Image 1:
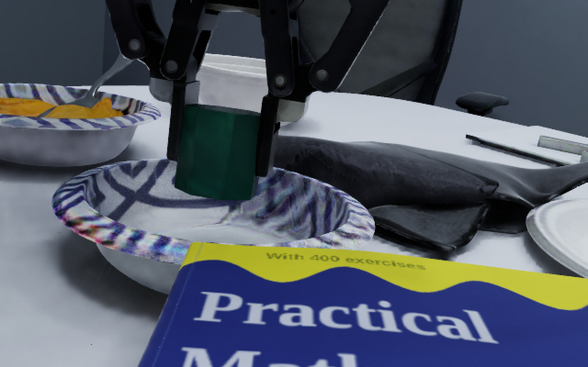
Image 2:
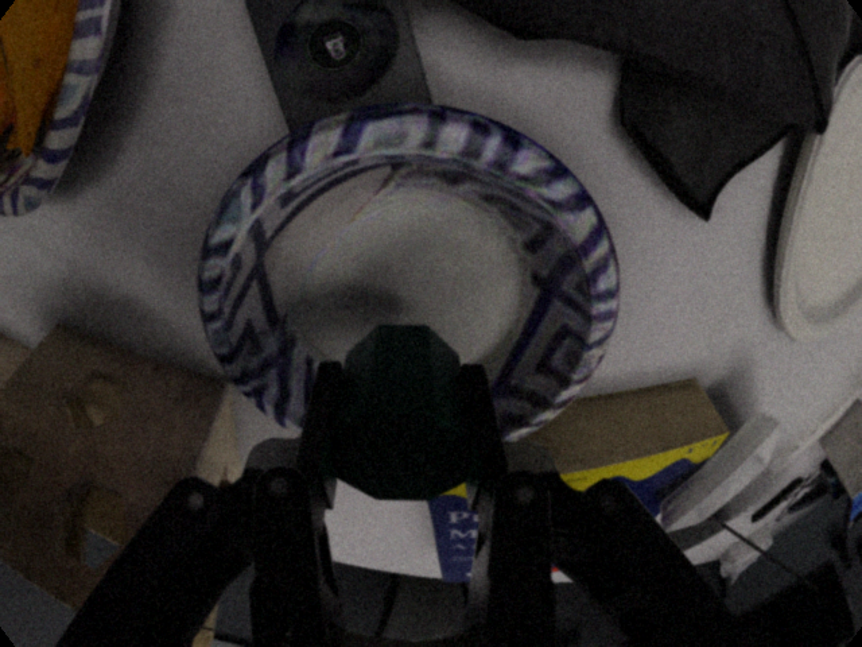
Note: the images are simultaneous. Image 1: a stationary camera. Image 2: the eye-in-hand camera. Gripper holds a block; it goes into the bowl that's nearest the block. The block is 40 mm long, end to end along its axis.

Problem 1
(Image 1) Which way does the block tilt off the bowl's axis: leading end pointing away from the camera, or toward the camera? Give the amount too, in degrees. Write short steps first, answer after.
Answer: If it were straight, the block would be seen about 72° from end-on
It's seen about 79° from end-on
Its back end leans 79 - 72 = 7° away from the camera, so its leading end points toward the camera
Answer: toward, 7 degrees
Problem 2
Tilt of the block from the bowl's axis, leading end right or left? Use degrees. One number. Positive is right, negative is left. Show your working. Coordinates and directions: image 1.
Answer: Leading end at (215, 191)
30 mm back along its center line: (224, 129)
If it were straight, that would be at (221, 130)
The difference has a component of 1.9 px right
At about 2.15 px/mm, that's 1.9 / 2.15 = 0.9 mm
Its back end leans asin(0.9 / 30) = 2° that way, so its leading end points left
Answer: -2
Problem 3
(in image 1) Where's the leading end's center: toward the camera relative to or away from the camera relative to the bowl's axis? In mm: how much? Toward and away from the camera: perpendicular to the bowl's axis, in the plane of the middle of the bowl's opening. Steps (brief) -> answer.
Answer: Image 1: leading end at (215, 191), bowl at (220, 194)
Image 2: leading end at (402, 371), bowl at (405, 352)
Let g be the gap along the axis, d the offset away from image 1's camera, and s the offset to the right in image 1
s ≈ -2.4 mm
In image 1 it looks 1.2 mm out along the axis: 0.95 g + 0.32 d = 1.2
In image 2 it looks 6.4 mm out along the axis: 0.67 g - 0.73 d - 0.17 s = 6.4
Solving: g = 3.1 mm, d = -5.4 mm
Answer: toward, 5.4 mm
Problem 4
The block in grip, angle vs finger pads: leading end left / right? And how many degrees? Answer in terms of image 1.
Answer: right, 1 degree
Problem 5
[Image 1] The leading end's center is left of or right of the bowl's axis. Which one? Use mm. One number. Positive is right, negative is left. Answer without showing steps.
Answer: -2.4
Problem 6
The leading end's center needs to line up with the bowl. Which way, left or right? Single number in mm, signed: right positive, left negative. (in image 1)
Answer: +2.4
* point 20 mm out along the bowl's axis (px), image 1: (224, 155)
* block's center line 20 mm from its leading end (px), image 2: (401, 412)
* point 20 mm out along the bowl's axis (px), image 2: (405, 398)
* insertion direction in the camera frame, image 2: [-0.04, -0.60, 0.80]
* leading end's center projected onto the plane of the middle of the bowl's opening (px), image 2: (402, 365)
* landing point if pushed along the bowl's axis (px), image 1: (215, 197)
